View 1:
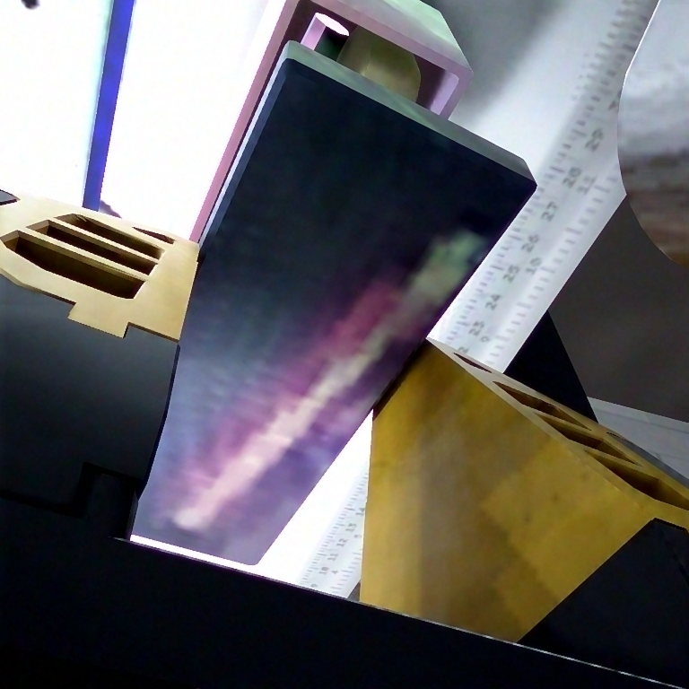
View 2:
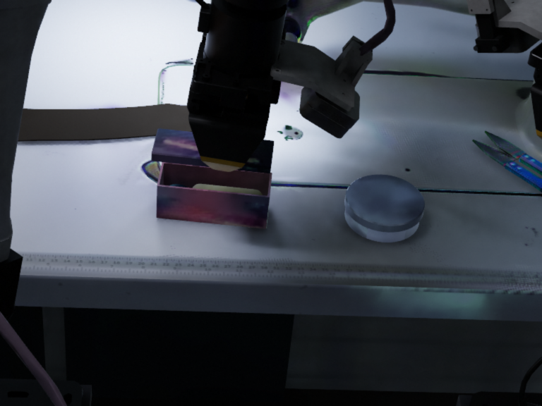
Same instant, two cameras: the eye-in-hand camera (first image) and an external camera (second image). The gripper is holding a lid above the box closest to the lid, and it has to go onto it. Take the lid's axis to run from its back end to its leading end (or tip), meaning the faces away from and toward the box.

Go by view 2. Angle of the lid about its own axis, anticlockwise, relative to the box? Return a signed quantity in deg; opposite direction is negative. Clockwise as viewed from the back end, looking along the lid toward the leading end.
-1

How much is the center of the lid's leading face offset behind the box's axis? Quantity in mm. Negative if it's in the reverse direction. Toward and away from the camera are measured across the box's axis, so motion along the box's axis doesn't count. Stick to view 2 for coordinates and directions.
-0.5

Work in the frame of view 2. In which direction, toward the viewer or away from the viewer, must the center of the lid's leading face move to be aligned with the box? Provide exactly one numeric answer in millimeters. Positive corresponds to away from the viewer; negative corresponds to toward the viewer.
0.5

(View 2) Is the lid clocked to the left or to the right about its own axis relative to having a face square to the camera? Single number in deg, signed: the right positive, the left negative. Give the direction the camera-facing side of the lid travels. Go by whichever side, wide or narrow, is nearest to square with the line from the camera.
-4

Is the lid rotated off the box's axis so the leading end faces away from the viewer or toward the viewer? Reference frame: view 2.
toward

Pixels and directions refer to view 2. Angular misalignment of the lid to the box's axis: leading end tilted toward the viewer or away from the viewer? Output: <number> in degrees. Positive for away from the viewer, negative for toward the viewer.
-2

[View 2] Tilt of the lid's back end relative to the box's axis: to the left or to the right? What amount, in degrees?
0°
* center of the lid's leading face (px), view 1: (269, 356)
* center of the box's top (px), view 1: (275, 255)
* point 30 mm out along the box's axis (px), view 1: (271, 355)
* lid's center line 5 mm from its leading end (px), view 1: (267, 376)
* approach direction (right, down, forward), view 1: [-0.05, -0.65, 0.76]
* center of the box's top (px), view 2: (214, 179)
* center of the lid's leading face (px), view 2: (213, 154)
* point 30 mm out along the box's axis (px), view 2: (216, 151)
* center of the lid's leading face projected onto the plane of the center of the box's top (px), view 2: (211, 179)
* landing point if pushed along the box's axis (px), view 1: (273, 267)

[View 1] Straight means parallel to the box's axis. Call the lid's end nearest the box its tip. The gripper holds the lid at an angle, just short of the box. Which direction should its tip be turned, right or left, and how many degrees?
Left, 2 degrees

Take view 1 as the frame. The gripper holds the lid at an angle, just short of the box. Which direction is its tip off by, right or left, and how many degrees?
Right, 2 degrees

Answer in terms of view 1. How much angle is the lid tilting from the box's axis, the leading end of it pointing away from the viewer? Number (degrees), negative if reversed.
1
